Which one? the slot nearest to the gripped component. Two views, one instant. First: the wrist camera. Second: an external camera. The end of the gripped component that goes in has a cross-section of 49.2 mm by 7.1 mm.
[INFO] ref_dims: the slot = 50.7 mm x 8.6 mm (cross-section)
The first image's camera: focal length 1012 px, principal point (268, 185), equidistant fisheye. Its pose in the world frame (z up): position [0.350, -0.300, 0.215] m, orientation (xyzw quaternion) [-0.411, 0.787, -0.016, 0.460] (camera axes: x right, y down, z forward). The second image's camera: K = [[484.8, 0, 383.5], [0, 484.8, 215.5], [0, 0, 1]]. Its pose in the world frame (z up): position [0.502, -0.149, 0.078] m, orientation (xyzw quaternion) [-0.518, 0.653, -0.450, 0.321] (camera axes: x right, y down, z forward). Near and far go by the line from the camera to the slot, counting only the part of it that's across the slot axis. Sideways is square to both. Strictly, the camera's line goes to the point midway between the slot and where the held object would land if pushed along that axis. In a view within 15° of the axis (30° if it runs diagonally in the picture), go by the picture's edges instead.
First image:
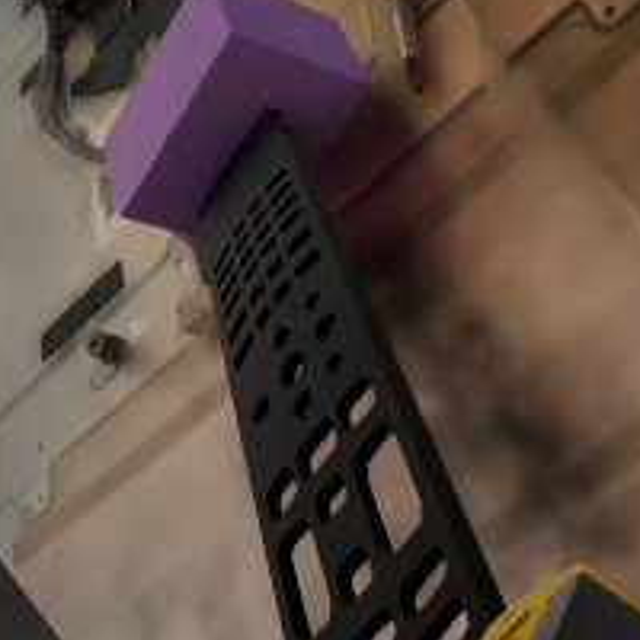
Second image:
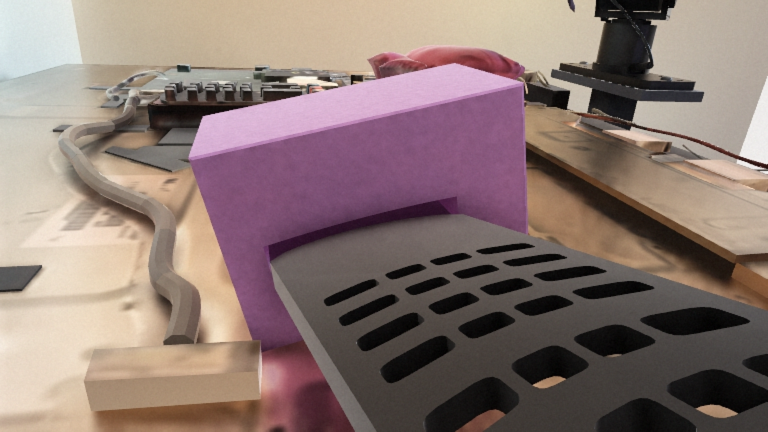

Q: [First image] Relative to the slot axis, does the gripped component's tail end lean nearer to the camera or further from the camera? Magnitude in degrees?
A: Nearer, 14.4°
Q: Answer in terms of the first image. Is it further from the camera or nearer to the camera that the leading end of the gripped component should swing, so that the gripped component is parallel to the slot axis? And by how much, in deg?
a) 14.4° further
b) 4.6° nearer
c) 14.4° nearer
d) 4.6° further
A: c
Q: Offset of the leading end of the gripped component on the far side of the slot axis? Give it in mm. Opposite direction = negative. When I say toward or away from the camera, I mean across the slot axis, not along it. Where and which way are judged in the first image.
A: +1.5
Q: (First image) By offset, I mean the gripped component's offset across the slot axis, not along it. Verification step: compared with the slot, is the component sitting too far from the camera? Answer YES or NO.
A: YES
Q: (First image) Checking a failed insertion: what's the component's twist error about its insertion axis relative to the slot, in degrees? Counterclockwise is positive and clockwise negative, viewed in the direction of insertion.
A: -5.0°
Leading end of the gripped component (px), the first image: (240, 172)
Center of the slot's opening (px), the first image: (238, 164)
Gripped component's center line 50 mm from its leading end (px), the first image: (263, 244)
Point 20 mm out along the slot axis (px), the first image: (251, 202)
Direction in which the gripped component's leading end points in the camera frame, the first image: [-0.16, -0.44, 0.88]
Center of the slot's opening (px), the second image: (365, 232)
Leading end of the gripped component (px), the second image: (363, 240)
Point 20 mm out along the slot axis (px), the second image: (386, 270)
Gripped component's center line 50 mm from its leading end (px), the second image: (472, 309)
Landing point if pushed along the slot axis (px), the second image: (361, 236)
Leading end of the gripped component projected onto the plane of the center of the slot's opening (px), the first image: (239, 168)
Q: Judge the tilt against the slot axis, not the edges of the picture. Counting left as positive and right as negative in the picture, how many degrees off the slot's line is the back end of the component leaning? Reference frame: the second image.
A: -12.0°
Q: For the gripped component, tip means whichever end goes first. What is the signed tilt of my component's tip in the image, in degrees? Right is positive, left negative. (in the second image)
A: -12.0°
